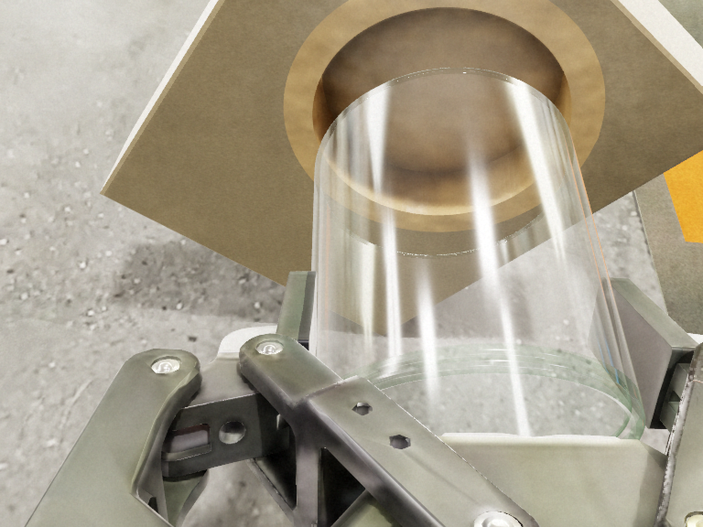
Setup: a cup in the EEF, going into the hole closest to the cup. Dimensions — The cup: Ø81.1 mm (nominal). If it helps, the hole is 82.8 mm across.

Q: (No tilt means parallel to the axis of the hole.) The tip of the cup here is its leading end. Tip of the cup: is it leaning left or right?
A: Left.

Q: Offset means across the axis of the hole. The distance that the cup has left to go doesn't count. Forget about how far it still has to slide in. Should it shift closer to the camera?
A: Yes

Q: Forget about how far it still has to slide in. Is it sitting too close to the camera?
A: No
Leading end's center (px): [440, 175]
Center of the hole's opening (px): [438, 128]
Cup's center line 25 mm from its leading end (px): [447, 233]
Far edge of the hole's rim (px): [436, 215]
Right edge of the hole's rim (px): [570, 127]
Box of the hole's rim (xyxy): [312, 7, 571, 215]
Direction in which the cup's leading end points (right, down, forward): [0.02, -0.78, 0.62]

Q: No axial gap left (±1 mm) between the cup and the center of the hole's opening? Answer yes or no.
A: No
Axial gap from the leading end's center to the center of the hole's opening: 14.4 mm
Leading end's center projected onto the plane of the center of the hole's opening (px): [441, 146]
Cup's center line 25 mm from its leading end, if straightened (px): [439, 233]
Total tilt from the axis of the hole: 5 degrees
